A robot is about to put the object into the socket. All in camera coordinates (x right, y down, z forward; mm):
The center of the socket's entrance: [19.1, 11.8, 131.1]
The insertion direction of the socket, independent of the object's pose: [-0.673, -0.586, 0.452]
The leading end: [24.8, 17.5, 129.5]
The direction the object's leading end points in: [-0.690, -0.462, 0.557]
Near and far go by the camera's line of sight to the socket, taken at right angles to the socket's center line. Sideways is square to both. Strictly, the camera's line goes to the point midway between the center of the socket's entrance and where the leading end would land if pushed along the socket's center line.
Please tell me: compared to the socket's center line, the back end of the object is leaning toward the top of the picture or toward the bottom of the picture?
up
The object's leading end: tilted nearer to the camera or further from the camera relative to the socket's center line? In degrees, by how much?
further, 7.1°
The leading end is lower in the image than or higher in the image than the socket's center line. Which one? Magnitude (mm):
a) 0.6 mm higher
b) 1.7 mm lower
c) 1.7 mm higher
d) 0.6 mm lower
d
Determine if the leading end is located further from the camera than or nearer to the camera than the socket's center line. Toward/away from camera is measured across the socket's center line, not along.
further
